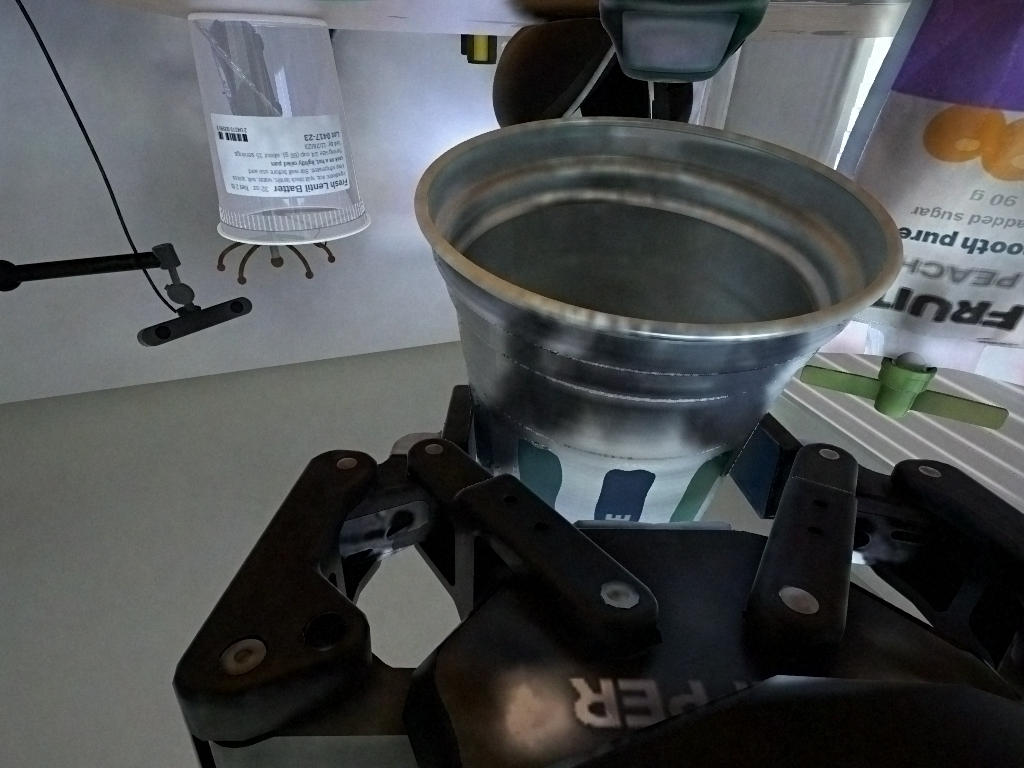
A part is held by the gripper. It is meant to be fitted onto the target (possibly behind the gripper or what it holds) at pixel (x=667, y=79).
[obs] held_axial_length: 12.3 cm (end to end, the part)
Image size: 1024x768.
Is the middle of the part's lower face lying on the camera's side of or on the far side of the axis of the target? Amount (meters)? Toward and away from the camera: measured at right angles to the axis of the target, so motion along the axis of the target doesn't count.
Can't tell exactly from this view: somewhere between 0.0250 m to the camera's side and 0.0050 m to the far side. I'd look again from closer, or from another side.

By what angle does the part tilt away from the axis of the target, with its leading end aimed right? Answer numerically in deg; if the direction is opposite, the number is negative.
3

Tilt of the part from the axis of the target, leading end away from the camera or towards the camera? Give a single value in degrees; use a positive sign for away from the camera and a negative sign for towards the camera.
-12

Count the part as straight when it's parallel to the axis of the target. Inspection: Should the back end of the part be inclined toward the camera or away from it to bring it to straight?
The back end should be inclined 12° toward the camera.

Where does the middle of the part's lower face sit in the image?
x=646, y=188

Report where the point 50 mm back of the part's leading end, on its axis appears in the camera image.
x=610, y=367

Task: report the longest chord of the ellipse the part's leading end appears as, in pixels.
496 px

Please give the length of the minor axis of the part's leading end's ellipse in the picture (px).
208 px

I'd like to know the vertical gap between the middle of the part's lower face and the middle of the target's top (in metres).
0.0195 m

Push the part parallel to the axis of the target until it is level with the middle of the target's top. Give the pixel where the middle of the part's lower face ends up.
x=663, y=80

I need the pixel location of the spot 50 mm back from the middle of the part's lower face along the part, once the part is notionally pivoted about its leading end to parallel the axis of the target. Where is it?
x=615, y=390
